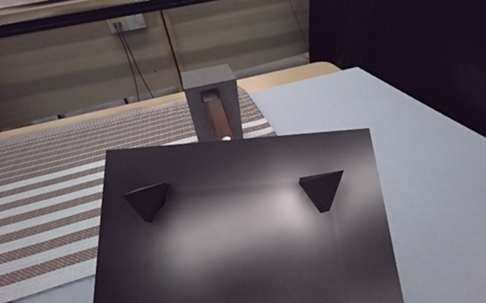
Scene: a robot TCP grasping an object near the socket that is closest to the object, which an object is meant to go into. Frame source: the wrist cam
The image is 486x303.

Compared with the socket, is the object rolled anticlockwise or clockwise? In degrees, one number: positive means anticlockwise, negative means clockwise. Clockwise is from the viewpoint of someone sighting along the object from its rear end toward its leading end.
+1

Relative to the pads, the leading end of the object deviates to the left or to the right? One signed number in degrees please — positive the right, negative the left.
-15

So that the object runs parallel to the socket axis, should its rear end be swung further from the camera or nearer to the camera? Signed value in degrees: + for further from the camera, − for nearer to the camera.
-1

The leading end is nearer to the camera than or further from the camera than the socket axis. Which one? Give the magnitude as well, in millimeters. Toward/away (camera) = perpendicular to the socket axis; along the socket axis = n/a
4 mm further

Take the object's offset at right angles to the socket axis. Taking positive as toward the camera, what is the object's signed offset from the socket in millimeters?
-4 mm

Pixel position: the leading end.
[213, 104]

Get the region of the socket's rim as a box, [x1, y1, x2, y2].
[200, 88, 220, 101]

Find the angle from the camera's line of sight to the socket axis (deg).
26

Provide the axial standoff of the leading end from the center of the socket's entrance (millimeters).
12

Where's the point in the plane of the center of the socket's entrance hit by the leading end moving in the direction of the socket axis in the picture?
[211, 99]
